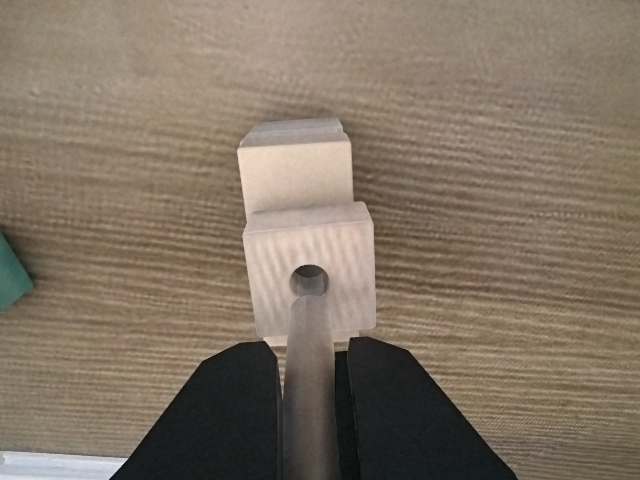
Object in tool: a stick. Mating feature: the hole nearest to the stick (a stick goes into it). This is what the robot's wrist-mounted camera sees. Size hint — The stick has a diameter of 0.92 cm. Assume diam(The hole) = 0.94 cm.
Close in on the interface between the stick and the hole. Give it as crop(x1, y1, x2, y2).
crop(210, 220, 420, 430)
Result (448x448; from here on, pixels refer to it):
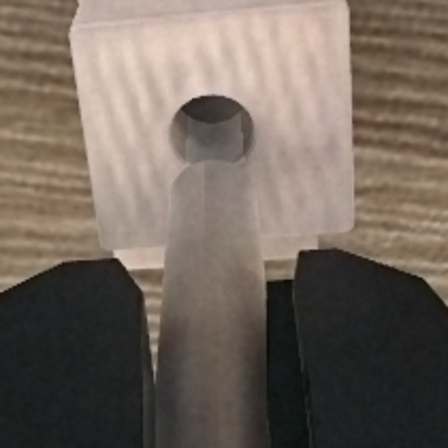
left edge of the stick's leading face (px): [169, 197]

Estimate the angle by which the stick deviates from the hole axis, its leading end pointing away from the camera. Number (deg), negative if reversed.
0
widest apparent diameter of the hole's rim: 86 px
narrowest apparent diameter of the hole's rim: 76 px

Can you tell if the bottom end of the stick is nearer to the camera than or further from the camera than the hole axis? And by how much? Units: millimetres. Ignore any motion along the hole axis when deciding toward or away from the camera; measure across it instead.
2 mm further

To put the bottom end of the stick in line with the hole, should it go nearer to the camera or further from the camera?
nearer

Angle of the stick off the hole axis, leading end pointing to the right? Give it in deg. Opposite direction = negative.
0
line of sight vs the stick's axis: 31°
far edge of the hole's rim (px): [212, 173]
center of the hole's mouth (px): [212, 135]
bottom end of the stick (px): [213, 196]
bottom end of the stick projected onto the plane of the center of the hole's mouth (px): [213, 154]
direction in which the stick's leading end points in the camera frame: [-0.02, -0.37, 0.93]
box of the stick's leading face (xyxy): [169, 158, 257, 234]
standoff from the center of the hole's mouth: 9 mm
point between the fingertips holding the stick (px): [215, 362]
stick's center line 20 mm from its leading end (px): [214, 318]
